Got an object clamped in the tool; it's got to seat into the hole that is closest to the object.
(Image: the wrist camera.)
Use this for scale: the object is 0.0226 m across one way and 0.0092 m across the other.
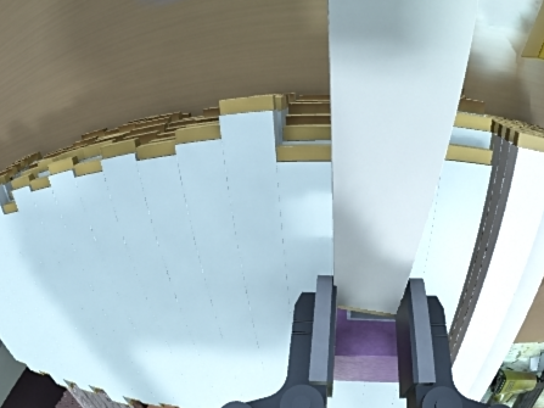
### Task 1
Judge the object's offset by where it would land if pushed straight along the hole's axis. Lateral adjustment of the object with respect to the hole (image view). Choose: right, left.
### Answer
Right

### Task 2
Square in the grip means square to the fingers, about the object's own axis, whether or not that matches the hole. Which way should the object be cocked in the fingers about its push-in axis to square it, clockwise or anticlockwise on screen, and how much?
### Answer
anticlockwise, 9°

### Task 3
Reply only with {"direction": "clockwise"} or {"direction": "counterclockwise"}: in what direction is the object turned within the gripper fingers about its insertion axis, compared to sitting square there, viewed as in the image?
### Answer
{"direction": "clockwise"}

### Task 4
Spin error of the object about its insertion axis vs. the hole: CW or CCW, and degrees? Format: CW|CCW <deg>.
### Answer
CW 8

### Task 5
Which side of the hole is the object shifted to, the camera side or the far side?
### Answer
The camera side, 13.9 mm.

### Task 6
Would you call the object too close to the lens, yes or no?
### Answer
Yes
